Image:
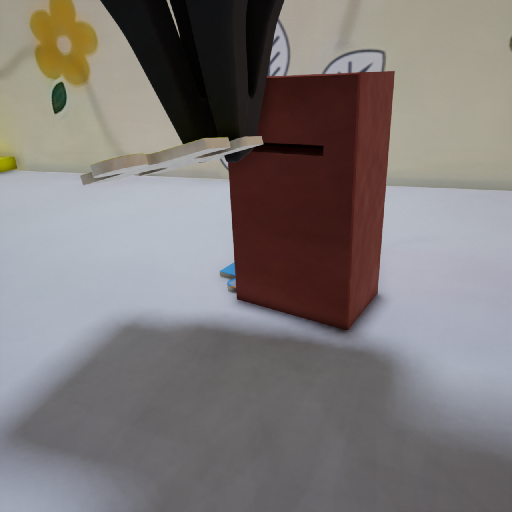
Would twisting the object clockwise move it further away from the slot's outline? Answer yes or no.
No
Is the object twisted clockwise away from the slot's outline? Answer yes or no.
No
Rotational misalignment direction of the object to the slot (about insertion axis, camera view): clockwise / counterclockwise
counterclockwise
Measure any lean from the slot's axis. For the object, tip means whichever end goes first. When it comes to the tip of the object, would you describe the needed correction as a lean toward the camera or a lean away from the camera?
Toward
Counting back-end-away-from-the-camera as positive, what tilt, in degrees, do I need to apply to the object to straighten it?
14 degrees
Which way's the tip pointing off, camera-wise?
Away from the camera.
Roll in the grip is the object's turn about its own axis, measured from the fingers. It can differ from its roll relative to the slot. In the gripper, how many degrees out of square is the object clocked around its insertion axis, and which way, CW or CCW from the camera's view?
13° CCW
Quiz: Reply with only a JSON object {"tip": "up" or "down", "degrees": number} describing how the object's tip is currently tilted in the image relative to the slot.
{"tip": "down", "degrees": 3}
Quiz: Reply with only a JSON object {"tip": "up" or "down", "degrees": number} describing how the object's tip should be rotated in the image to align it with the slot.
{"tip": "up", "degrees": 3}
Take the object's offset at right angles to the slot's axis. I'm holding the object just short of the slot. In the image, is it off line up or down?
up
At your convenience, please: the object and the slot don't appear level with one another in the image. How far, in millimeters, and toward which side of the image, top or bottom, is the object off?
Toward the top, 3 mm
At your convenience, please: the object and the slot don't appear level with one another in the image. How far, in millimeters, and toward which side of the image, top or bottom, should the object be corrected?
Toward the bottom, 3 mm
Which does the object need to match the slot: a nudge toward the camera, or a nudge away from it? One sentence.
It needs a nudge away from the camera.
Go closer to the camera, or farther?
Farther.
